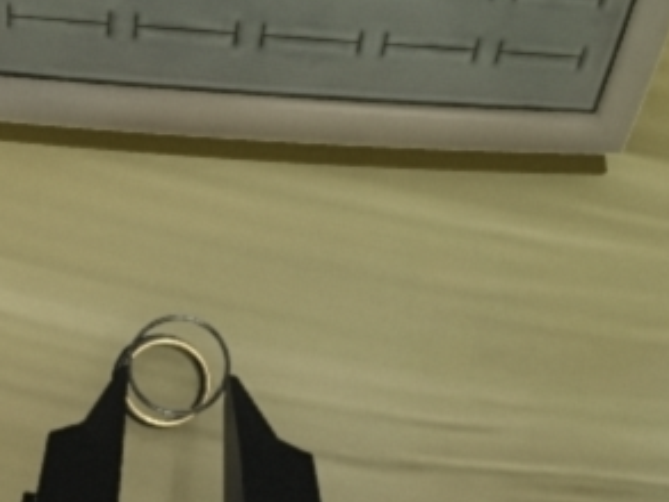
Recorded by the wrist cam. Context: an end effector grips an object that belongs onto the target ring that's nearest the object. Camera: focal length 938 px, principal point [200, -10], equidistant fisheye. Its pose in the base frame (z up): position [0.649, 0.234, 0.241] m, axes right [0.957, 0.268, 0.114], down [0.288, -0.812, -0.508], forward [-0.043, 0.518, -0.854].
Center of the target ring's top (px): [166, 381]
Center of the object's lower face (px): [178, 365]
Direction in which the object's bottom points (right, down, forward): [-0.07, 0.30, 0.95]

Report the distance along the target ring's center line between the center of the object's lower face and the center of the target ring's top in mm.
Hard to tell when looking along the axis: probably 14 to 38 mm. A side view would settle it.
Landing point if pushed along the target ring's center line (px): [165, 383]

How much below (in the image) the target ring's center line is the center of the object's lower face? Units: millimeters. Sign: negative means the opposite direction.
0.3

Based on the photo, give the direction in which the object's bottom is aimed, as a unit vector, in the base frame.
[-0.02, 0.23, -0.97]

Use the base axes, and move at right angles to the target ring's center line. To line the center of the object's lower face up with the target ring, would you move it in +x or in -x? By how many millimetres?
0.2 mm +x

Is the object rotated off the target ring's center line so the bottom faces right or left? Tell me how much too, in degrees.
Unclear from this view: probably between 23 degrees left and 20 degrees right. I'd look again from closer, or from another side.

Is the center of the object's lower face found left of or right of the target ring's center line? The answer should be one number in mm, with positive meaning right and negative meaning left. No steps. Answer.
-0.3

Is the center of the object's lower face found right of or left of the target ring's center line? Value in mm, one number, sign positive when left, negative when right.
0.3

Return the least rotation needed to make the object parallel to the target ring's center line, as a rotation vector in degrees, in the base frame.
[-13, -1, 0]

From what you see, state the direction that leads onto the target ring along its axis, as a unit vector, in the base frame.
[0.00, 0.00, -1.00]

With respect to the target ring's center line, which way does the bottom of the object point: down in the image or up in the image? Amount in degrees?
Hard to tell from this view: probably between 51 degrees up and 8 degrees up. A closer look or another angle would help.
